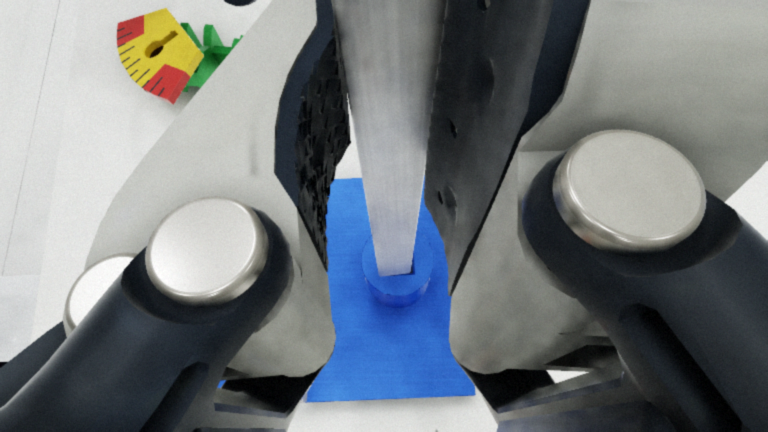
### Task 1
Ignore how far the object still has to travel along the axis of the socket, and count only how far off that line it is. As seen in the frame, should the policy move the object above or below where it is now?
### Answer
Above
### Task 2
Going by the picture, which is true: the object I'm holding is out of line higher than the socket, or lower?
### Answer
lower
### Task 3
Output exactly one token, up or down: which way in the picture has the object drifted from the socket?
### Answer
down
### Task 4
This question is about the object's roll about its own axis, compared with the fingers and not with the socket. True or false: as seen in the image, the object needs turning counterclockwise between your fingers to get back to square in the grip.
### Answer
False
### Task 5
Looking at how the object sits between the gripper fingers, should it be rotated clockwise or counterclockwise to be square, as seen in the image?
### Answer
Clockwise
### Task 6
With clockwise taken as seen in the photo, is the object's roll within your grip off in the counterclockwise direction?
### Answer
Yes
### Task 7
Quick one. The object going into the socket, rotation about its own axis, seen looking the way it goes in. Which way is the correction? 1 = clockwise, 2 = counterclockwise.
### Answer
1
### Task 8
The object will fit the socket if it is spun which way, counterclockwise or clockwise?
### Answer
clockwise
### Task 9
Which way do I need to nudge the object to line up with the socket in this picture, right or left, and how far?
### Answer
Right, 2.1 mm
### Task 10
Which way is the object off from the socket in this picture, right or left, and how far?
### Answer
Left, 2.1 mm
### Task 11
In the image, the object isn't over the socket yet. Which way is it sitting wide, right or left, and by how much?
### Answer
Left, 2.1 mm
